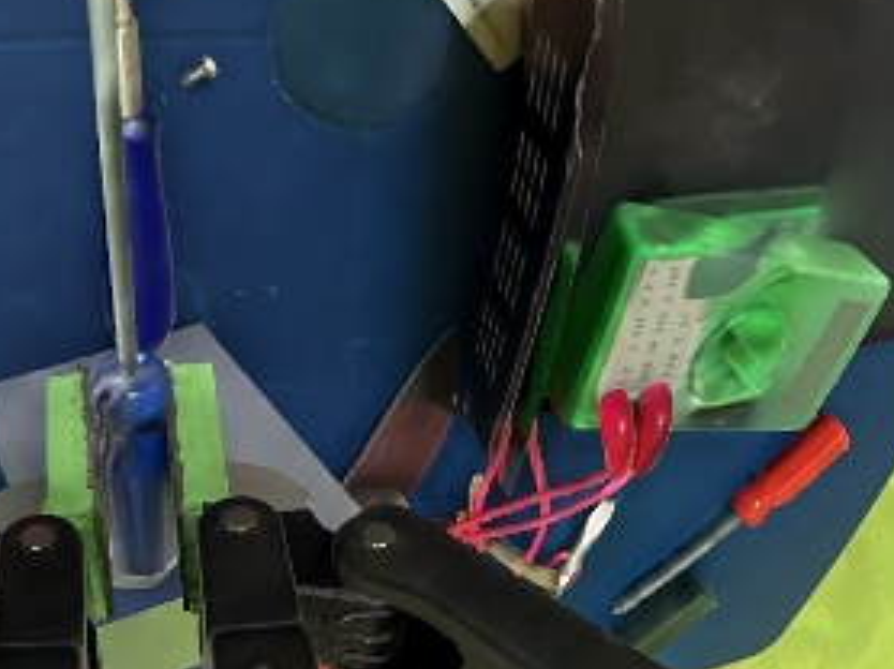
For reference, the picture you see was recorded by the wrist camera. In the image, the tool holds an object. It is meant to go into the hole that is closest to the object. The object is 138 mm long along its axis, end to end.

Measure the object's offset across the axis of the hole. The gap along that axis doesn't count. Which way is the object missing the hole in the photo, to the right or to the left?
It's missing it to the right.
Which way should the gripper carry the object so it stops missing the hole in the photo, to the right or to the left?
It should carry it to the left.
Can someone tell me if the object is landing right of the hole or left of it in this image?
It's landing right of it.
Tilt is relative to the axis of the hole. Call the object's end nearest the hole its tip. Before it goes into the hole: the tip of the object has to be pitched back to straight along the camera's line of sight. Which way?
Toward the lens
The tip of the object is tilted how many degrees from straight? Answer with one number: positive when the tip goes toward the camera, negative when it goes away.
-8°
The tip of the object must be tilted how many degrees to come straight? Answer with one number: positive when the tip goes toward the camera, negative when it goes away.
+8°
